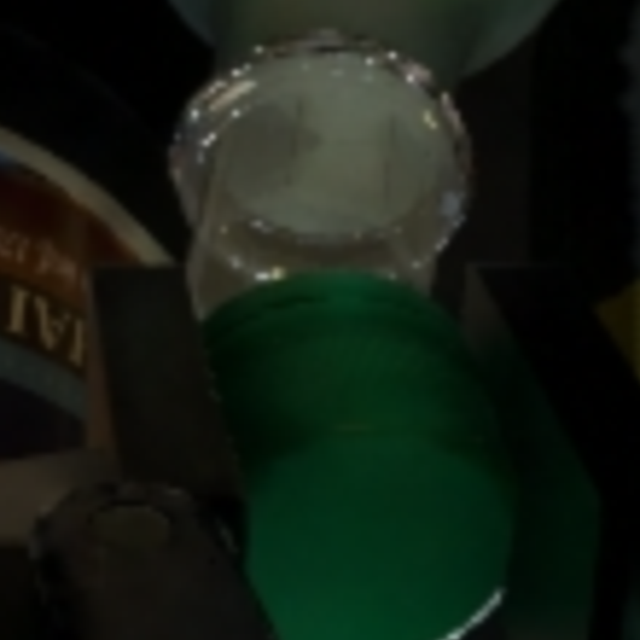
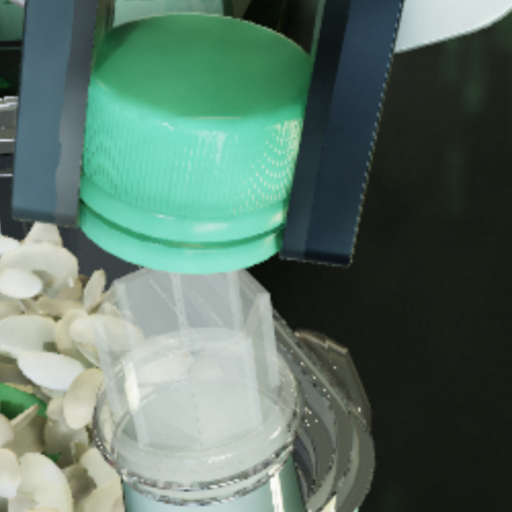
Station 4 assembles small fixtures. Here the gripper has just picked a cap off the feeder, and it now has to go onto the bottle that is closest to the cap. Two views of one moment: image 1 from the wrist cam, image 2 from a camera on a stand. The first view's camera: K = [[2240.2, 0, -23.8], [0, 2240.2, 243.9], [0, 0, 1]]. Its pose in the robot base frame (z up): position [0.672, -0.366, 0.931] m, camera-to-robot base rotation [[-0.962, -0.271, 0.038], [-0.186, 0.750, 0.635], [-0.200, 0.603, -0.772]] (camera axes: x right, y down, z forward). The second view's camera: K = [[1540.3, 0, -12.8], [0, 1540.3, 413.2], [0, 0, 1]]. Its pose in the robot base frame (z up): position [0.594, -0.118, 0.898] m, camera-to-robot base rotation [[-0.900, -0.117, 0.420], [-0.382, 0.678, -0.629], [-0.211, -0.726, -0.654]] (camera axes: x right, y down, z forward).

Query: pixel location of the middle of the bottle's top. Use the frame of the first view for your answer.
(304, 287)

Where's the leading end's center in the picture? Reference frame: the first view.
(316, 399)

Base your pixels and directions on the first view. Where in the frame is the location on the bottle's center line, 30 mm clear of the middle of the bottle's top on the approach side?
(268, 540)

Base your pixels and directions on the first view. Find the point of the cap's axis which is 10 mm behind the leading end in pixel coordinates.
(336, 481)

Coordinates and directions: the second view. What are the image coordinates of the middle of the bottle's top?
(179, 308)

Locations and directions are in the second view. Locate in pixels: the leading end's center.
(182, 209)

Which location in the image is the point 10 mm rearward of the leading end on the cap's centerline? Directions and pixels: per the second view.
(192, 131)

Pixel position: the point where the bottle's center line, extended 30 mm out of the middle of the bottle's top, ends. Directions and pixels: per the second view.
(143, 89)

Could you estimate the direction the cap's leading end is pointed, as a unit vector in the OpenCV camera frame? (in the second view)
[-0.02, 0.76, 0.65]

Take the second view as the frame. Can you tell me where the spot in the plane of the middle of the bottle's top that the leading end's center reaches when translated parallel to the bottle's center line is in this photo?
(198, 306)

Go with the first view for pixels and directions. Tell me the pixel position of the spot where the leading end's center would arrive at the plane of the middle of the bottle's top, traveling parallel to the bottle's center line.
(330, 288)

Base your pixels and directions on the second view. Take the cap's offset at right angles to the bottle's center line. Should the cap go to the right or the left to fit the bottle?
It should go to the left.

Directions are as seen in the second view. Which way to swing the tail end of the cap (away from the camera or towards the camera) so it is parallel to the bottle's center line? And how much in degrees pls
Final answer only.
1.2° towards

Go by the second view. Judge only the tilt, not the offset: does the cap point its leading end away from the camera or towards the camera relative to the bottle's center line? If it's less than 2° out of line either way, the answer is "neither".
neither

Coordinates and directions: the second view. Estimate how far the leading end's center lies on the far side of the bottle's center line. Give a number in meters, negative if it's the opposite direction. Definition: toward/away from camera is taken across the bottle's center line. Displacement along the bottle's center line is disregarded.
-0.0002

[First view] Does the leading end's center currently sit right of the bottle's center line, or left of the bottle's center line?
right
